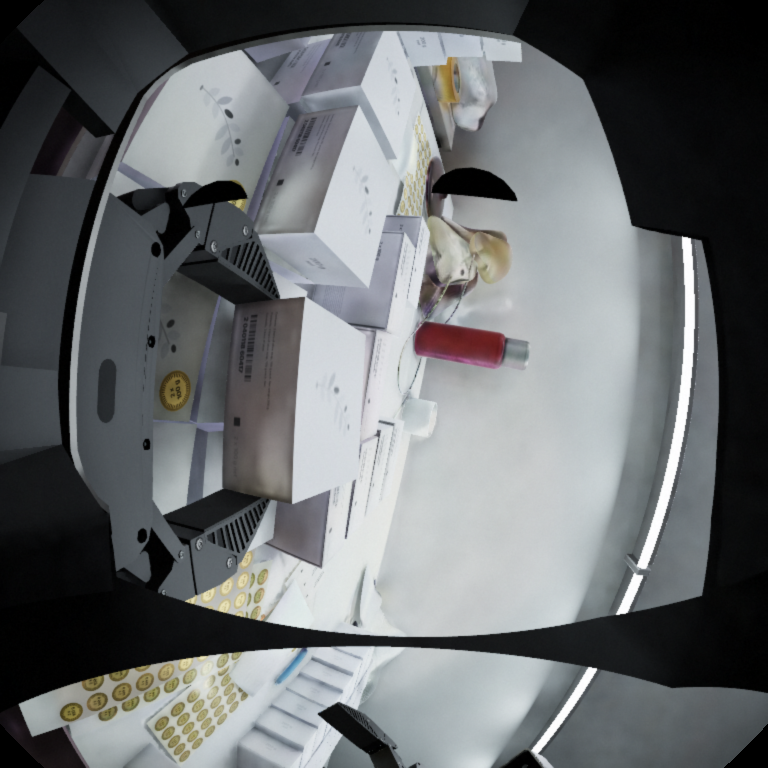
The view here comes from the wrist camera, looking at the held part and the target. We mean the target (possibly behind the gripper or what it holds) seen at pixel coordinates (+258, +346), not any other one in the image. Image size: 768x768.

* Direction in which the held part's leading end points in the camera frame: [-0.95, -0.02, 0.30]
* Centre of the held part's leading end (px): (270, 400)
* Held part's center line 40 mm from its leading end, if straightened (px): (323, 413)
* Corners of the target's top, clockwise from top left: (235, 247), (308, 291), (280, 421), (196, 423)
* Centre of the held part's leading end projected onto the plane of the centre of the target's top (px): (252, 395)
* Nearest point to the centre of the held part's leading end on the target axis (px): (277, 349)
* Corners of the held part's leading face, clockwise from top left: (235, 304), (309, 337), (301, 470), (222, 488)
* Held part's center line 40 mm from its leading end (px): (325, 403)
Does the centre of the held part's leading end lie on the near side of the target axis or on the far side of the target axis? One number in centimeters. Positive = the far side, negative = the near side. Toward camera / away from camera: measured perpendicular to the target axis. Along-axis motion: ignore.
0.47
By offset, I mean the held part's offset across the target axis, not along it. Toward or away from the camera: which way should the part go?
Toward the camera
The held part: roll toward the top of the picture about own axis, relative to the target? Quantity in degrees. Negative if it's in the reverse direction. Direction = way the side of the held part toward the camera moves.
1
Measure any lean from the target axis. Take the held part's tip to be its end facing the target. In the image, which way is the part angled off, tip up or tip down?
Tip down
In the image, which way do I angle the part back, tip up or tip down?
Tip up
